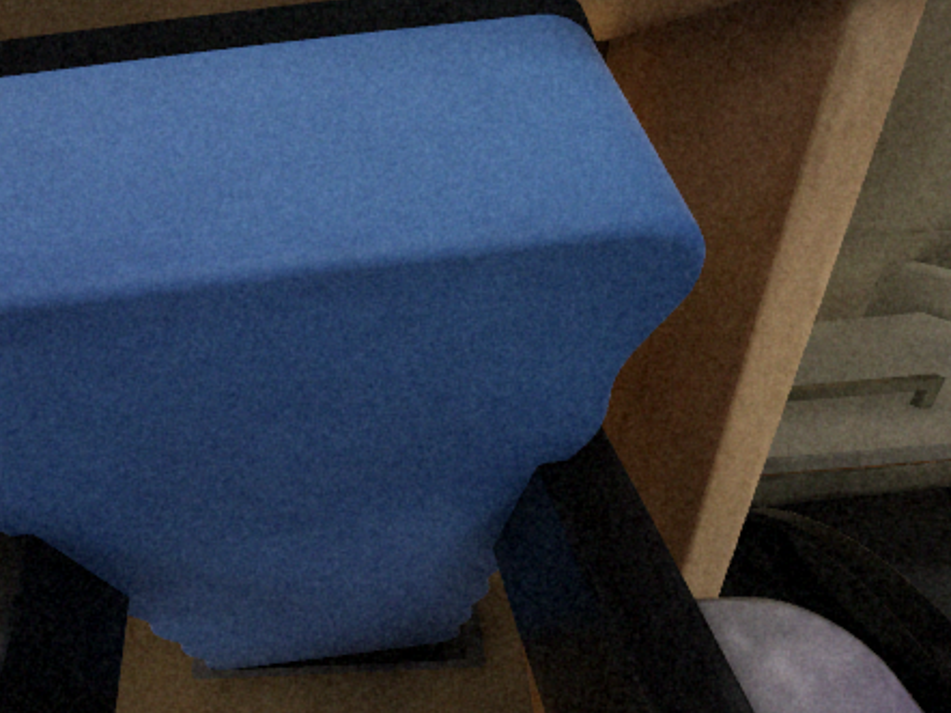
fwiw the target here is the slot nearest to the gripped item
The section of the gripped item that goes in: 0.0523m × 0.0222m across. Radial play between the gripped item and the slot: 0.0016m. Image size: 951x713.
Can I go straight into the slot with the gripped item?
Not yet. Swing the gripped item's rear end 2 degrees farther from the camera, pivoting on its leading end. Twist it 4 degrees clockwise, as seen from its rear end. Shift the gripped item 1.5 mm right. Then guide it straight in.
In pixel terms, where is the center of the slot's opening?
(336, 606)
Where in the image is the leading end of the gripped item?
(329, 605)
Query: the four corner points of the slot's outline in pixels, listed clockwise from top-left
(214, 558), (453, 547), (469, 659), (206, 671)
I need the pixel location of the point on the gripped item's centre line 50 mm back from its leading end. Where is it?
(307, 515)
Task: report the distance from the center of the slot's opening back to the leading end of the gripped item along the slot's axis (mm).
2.2 mm
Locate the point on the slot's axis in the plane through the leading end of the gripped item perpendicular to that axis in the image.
(335, 603)
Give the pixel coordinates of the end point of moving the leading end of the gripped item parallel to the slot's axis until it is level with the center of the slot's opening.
(329, 608)
